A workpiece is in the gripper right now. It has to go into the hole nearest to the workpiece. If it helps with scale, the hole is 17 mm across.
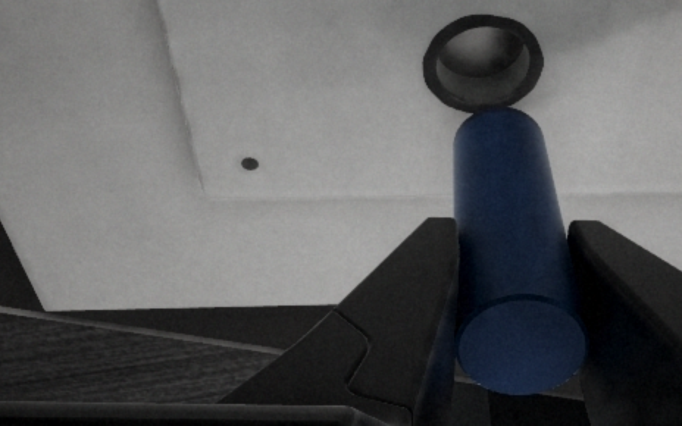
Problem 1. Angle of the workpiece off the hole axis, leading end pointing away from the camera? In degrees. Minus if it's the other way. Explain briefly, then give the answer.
Leading end at (498, 146)
50 mm back along its center line: (522, 348)
If it were straight, that would be at (540, 408)
The difference has a component of 51.6 px towards the camera
At about 4.41 px/mm, that's 51.6 / 4.41 = 11.7 mm
Its rear end leans asin(11.7 / 50) = 14° that way, so its leading end points away from the camera
=> 14

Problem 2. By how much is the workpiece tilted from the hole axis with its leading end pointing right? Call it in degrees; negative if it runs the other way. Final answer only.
1

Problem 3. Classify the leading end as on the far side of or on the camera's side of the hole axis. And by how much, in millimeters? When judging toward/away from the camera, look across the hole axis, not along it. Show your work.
Leading end at (498, 146), hole at (483, 66)
Gap along the axis ≈ 13.0 mm
Pushed straight in, it lands at (491, 99)
Its miss has a component of 34.0 px away from the camera
Scale that way ≈ 4.29 px/mm
Offset = 34.0 / 4.29 = 7.9 mm
=> Far side, 7.9 mm

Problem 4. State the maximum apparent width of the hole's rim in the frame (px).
95 px

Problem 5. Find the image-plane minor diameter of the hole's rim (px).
75 px

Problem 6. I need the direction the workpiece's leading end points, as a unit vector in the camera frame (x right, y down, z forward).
[0.01, -0.47, 0.89]

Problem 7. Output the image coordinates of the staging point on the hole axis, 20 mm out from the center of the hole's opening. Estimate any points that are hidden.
(494, 139)

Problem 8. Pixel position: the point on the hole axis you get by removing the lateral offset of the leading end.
(490, 112)

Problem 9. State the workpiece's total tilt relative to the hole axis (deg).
14°
